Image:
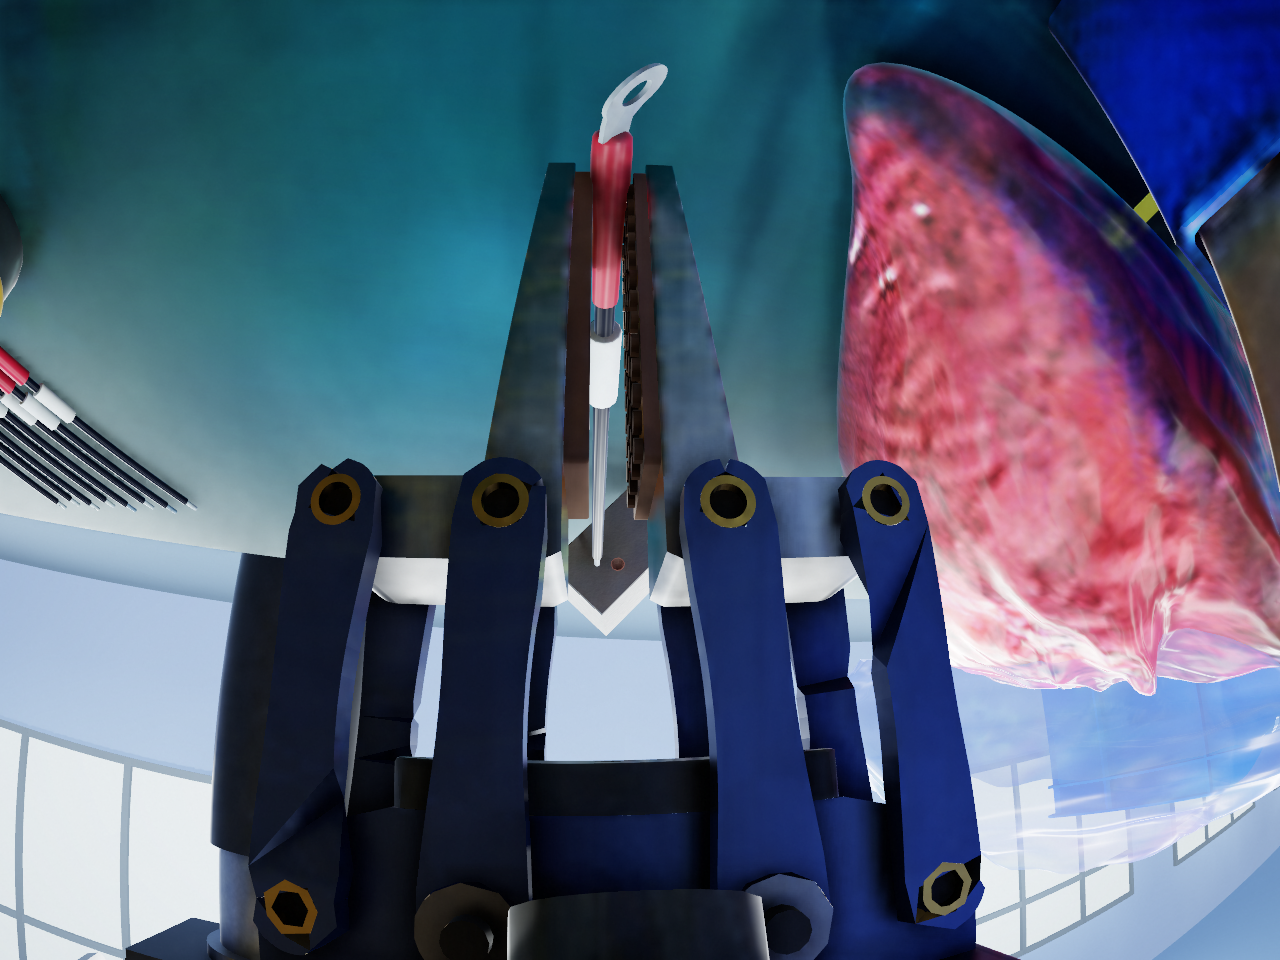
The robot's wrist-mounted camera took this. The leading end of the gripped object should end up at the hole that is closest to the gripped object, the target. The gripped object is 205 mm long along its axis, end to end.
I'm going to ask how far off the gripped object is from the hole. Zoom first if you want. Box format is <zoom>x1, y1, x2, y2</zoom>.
<zoom>550, 500, 650, 600</zoom>
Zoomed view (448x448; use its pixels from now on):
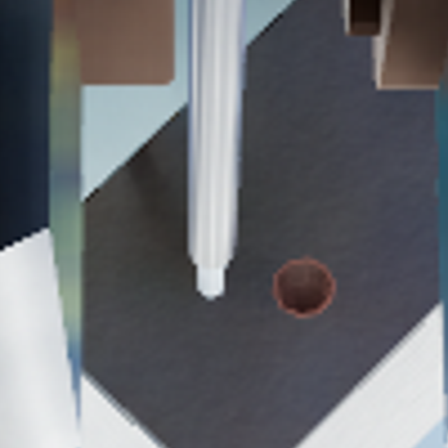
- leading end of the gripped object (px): (210, 285)
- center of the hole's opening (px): (303, 287)
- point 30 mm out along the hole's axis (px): (292, 166)
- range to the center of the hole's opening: 26.1 cm
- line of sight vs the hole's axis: 19°
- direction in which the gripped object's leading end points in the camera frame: [-0.07, 0.45, 0.89]
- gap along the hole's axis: 2 mm
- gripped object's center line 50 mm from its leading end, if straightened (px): (171, 63)
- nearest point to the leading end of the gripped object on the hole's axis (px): (303, 281)
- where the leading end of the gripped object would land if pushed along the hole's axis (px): (212, 291)
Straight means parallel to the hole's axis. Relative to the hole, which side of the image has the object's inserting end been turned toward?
Left
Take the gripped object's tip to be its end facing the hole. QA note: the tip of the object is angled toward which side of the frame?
Left
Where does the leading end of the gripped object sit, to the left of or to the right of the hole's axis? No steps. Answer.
left
